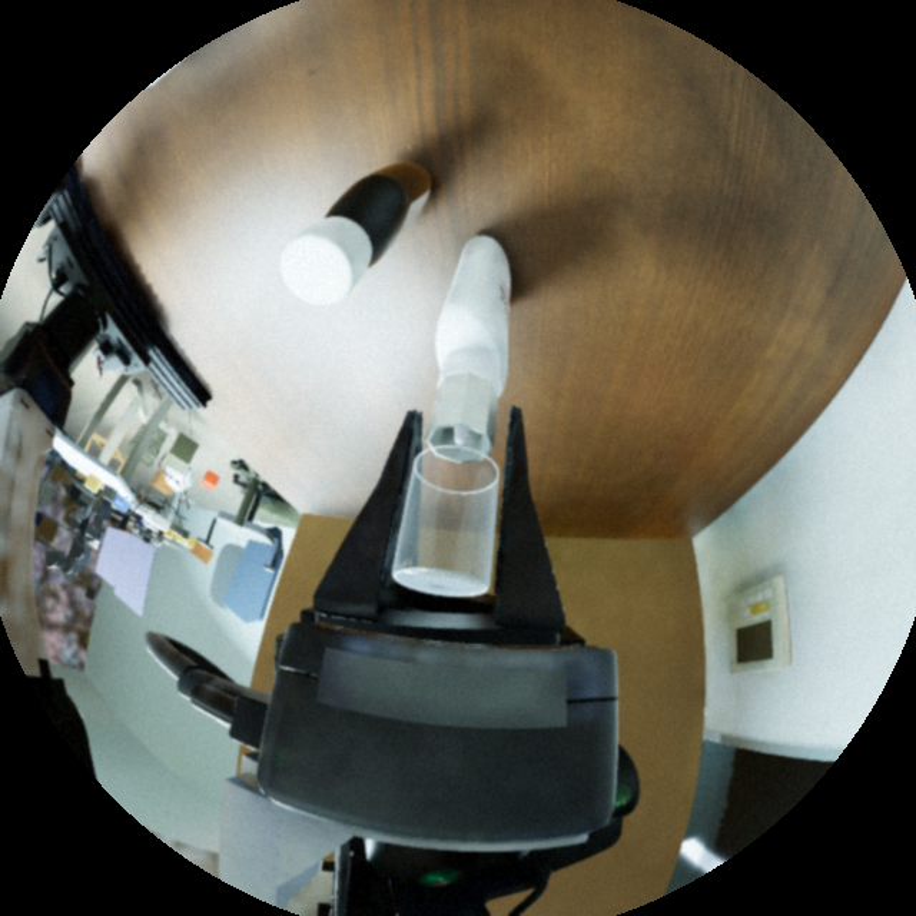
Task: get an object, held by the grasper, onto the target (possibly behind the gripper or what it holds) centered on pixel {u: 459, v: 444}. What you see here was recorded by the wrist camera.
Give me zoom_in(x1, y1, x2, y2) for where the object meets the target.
zoom_in(320, 380, 570, 630)
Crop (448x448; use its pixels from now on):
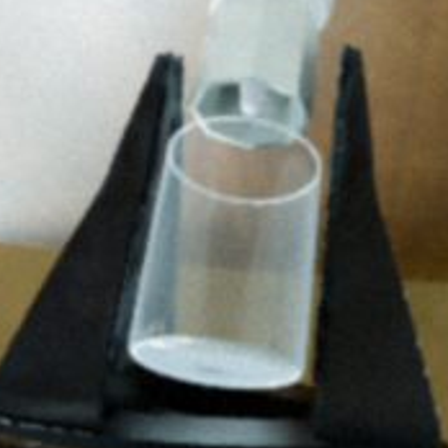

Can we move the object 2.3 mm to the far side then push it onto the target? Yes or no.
No. That move goes the wrong way. Swing the object's tail end 3 degrees to the far side, pivoting on its leading end. Shift the object 2.3 mm to the near side. Then guide it straight on.
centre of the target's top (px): (249, 115)
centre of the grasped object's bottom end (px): (244, 162)
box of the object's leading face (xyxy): [168, 115, 321, 201]
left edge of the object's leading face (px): (167, 151)
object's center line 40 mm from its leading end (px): (216, 359)
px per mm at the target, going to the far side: 2.8
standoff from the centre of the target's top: 10.0 mm
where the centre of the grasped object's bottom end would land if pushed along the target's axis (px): (250, 121)
